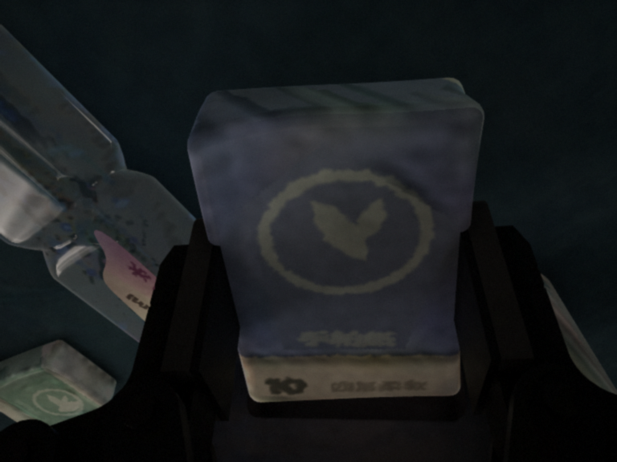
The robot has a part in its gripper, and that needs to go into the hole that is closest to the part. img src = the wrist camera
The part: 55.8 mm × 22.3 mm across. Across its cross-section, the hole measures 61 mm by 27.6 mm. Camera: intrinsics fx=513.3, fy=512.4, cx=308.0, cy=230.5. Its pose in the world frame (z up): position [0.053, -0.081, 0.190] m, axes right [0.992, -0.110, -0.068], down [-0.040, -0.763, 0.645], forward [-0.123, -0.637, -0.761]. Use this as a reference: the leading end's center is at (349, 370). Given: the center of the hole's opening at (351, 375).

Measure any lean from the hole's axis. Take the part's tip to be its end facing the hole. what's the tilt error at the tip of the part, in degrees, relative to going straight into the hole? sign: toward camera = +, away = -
+6°
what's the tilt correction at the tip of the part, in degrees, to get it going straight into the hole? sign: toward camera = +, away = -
-6°
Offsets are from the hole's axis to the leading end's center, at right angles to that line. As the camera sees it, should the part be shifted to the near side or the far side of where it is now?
the far side
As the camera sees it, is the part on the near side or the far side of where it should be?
the near side
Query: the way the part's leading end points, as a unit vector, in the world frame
[0.00, -0.99, 0.11]
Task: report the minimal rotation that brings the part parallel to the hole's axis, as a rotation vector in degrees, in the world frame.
[6, 0, 0]
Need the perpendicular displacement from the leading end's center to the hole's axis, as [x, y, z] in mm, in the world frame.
[-0.1, 0.0, -3.2]
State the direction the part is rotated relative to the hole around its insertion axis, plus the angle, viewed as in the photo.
counterclockwise, 2°
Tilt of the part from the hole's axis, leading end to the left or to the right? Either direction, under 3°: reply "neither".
neither
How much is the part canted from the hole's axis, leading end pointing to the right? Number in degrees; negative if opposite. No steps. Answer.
-1
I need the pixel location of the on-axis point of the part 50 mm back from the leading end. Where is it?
(336, 211)
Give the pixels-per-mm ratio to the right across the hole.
3.6
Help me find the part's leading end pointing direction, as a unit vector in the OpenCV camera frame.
[0.10, 0.83, 0.55]
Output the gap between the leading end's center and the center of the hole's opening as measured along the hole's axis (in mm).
6.8 mm
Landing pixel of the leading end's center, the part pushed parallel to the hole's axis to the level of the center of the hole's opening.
(351, 384)
